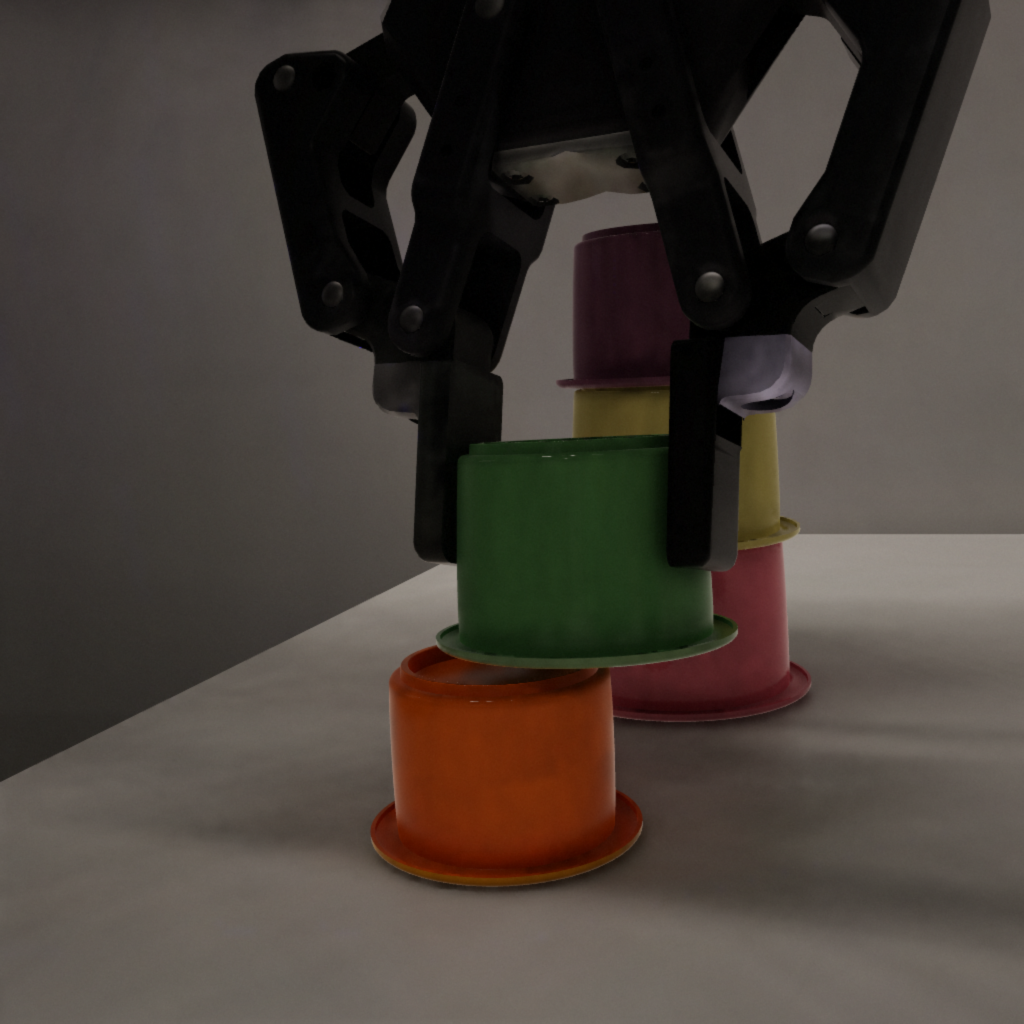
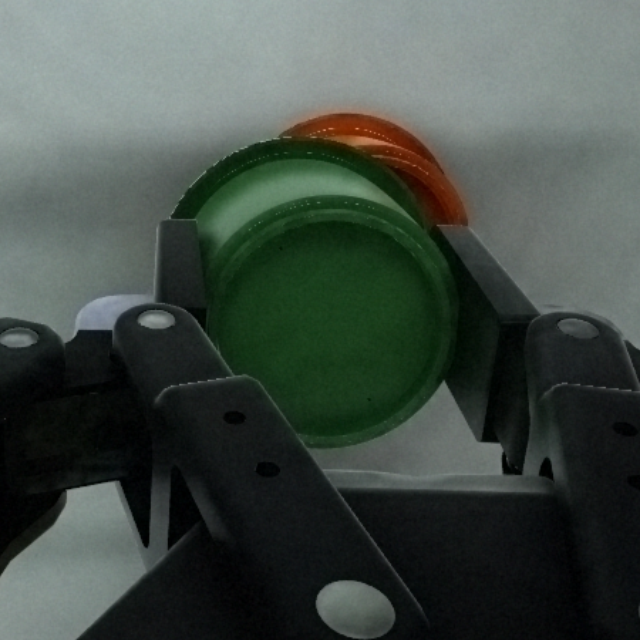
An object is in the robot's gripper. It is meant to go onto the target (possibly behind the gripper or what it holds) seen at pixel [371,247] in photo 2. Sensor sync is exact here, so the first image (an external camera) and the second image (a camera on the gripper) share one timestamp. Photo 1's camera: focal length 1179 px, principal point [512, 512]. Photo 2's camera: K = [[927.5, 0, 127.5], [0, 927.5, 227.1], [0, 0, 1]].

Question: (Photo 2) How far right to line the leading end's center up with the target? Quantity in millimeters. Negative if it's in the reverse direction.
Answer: 15.7
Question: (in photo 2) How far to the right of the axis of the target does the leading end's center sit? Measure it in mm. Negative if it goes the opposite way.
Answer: -15.7
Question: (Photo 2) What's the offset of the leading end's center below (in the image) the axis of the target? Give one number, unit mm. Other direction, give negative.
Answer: 4.7
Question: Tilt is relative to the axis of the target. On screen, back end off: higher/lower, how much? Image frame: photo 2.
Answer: Lower, 2.7°
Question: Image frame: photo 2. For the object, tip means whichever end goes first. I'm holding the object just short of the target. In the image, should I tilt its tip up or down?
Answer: Down
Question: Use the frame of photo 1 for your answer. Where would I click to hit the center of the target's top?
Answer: [498, 658]
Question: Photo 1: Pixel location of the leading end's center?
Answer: [586, 640]
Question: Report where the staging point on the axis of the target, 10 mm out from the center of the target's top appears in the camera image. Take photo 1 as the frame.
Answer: [496, 605]
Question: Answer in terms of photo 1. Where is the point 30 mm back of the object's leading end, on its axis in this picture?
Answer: [578, 476]
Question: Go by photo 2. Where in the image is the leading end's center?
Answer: [294, 272]
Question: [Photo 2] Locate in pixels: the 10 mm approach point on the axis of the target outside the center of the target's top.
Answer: [382, 256]
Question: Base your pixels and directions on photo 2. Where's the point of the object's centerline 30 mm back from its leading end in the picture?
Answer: [321, 318]
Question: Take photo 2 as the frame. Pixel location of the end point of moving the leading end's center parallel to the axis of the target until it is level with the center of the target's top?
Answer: [292, 269]
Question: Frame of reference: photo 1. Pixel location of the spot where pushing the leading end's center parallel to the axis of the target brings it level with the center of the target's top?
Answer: [586, 657]
